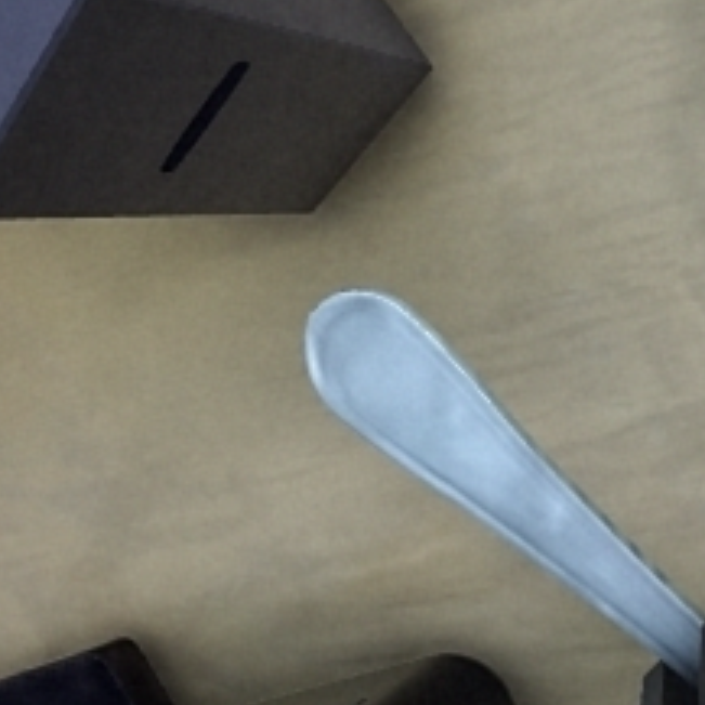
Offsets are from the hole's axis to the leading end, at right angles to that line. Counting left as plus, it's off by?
5 mm
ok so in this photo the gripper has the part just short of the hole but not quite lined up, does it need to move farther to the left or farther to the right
farther to the right
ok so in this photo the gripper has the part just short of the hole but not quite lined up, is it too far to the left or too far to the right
too far to the left
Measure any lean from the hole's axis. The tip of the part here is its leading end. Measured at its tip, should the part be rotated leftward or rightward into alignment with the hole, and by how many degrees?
Rightward, 10°
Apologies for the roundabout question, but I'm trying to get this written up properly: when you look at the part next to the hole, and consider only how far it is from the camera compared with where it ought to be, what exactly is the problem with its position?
It's too close to the camera
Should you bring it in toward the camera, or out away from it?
Out away from it
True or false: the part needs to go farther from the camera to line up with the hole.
True
